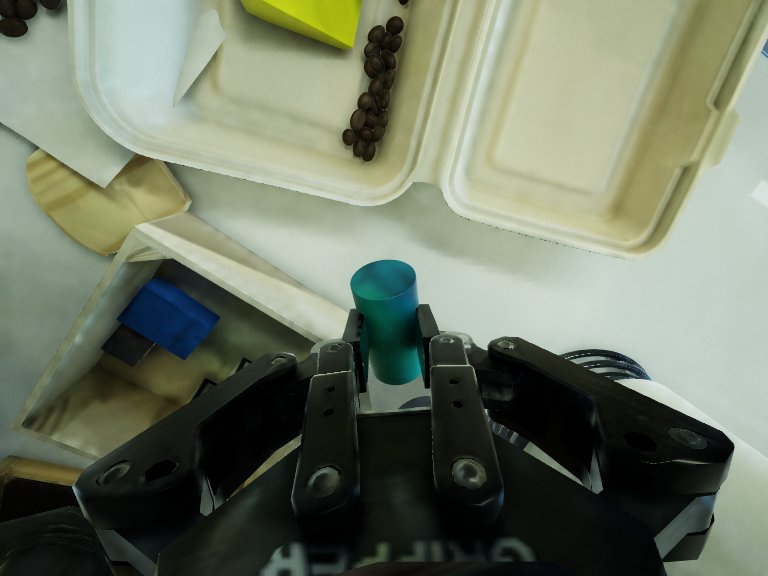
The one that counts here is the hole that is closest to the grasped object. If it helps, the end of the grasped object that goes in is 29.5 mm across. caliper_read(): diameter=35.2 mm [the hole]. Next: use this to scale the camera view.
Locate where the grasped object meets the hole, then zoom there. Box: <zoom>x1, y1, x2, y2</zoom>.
<zoom>230, 200, 510, 480</zoom>
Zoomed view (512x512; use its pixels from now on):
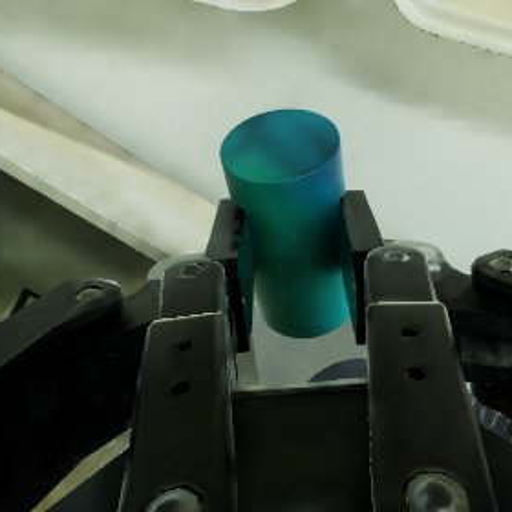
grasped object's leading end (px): (306,298)
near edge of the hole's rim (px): (361,440)
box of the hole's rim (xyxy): [291, 358, 395, 449]
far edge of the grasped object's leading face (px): (291,264)
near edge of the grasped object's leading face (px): (323,336)
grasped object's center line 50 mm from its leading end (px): (283,169)
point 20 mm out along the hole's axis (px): (317,354)
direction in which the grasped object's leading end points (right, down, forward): [0.14, 0.78, 0.62]
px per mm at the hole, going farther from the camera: 2.3
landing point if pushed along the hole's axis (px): (351,385)
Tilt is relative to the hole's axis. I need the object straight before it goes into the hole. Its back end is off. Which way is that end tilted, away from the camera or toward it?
Toward the camera.
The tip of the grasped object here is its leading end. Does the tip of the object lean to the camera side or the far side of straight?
It leans to the far side, by 20°.
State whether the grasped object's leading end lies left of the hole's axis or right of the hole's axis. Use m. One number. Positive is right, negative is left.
0.0051
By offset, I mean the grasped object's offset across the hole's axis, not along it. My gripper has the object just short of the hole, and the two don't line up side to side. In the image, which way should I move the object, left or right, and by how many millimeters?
Left, 5.1 mm
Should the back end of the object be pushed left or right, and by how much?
Left, 11°
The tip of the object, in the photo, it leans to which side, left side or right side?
left
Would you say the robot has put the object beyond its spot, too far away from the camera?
Yes
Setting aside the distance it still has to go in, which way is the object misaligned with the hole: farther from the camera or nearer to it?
Farther
